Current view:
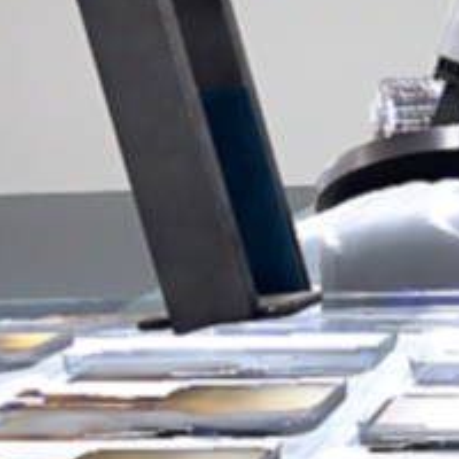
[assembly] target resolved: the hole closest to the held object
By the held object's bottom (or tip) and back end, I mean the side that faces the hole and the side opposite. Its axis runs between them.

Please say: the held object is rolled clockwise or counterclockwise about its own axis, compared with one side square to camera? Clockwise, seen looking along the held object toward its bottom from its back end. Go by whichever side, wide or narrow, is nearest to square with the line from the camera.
clockwise
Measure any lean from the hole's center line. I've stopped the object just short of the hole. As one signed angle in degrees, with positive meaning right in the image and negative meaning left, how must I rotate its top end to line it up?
4°
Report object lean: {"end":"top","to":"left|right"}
{"end":"top","to":"left"}
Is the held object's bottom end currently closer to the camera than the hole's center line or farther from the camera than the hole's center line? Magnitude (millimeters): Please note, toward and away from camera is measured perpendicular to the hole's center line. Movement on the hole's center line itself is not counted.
Can't tell exactly from this view: somewhere between 7.0 mm closer and 6.0 mm farther. A closer look or another angle would help.
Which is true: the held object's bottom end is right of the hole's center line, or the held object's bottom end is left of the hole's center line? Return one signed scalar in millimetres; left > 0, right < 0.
-0.7
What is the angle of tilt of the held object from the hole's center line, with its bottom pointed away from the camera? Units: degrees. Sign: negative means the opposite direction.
-5
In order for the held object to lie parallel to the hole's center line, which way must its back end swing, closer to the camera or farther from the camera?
closer
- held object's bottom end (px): (232, 316)
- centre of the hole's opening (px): (230, 340)
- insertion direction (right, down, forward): [0.05, 1.00, 0.04]
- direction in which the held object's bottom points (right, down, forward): [0.12, 0.99, -0.03]
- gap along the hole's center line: 5.0 mm
